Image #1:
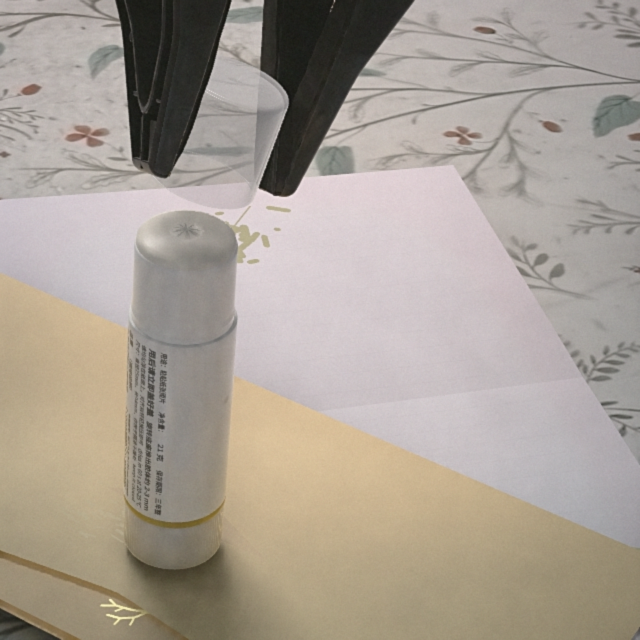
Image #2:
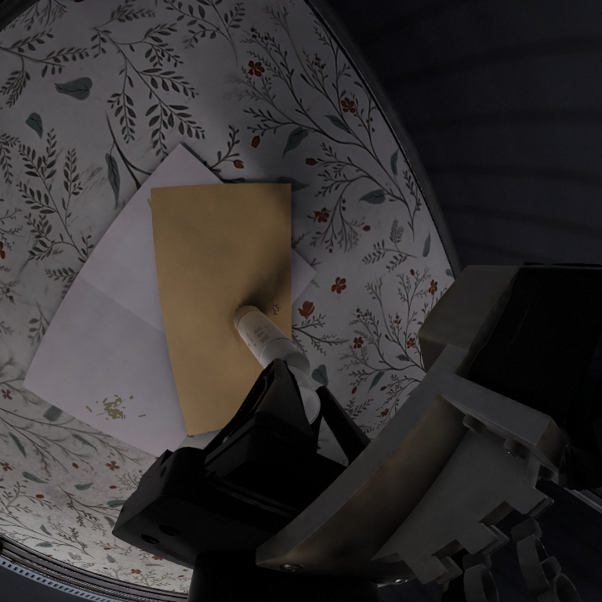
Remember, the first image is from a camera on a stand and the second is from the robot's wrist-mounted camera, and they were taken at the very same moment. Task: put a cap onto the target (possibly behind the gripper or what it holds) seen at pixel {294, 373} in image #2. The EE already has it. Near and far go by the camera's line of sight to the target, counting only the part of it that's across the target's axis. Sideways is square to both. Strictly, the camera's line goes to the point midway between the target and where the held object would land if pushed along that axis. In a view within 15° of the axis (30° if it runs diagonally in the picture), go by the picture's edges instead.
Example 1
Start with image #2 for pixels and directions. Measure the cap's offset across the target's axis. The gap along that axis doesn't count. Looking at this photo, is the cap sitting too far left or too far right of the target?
It's sitting too far left.

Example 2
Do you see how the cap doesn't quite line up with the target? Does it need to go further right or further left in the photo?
It needs to go further right.

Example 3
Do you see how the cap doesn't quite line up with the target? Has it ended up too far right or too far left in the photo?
It's ended up too far left.

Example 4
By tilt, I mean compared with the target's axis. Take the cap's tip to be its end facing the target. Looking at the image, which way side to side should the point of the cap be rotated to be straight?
Left

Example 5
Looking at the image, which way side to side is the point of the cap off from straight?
Right

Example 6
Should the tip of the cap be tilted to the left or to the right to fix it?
The tip should be tilted to the left.

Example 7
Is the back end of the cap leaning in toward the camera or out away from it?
toward

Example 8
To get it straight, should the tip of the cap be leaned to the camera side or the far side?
Lean it 16° to the camera side.

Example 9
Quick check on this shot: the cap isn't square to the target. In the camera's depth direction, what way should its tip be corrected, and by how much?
Toward the camera, 16°
